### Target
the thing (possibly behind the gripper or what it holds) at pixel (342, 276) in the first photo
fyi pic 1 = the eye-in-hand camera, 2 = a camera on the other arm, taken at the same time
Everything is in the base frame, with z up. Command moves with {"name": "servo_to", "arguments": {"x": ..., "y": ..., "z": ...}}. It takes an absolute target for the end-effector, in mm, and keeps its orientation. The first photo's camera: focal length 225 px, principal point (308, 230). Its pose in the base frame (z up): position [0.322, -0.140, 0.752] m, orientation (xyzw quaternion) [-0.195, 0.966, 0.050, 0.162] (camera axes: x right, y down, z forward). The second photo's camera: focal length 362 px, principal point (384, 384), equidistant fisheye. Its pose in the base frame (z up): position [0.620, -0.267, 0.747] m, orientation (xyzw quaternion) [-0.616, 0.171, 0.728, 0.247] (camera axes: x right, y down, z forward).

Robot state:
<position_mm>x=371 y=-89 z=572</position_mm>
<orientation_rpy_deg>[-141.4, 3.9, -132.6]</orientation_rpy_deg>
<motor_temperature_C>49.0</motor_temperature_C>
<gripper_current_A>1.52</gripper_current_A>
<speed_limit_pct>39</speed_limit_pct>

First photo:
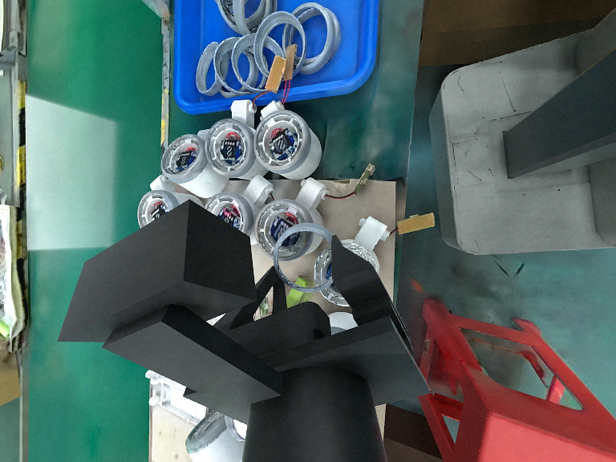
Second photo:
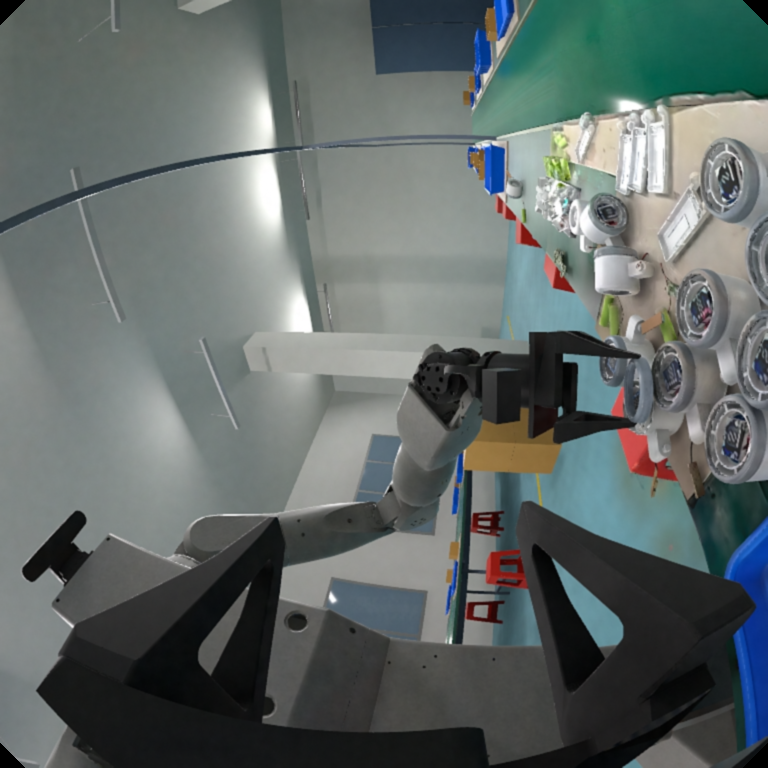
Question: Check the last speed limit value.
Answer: 39%
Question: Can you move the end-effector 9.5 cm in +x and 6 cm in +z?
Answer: {"name": "servo_to", "arguments": {"x": 466, "y": -89, "z": 632}}
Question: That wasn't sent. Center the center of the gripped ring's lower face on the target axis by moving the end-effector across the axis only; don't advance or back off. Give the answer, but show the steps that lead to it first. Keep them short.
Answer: Now at x=371 y=-89 z=572
Move by x=-33 y=5 z=0
x: 371 - 33 = 338
y: -89 + 5 = -84
z: 572 + 0 = 572
=> {"name": "servo_to", "arguments": {"x": 338, "y": -84, "z": 572}}
